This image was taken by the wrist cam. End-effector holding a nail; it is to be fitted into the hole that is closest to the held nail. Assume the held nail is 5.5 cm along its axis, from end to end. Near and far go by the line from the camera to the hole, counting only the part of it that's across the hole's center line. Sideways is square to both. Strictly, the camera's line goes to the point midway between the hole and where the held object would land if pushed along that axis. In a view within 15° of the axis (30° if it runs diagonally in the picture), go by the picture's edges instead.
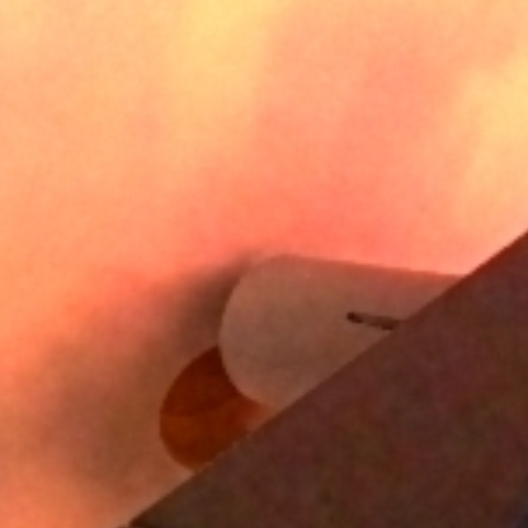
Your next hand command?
Swing the nail's back end 23° to the left and 5° further from the camera, pivoting on its leading end. Shift the nail 7.8 mm to the left and 13.0 mm further from the camera. Then push it straight in.
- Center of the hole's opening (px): (235, 406)
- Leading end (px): (278, 328)
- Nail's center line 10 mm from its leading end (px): (347, 343)
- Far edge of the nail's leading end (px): (316, 377)
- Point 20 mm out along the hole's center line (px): (308, 515)
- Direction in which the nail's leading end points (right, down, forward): [-0.73, -0.02, 0.68]
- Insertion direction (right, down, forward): [-0.50, -0.33, 0.80]
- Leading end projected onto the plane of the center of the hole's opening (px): (238, 276)
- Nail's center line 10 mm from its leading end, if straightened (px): (319, 380)
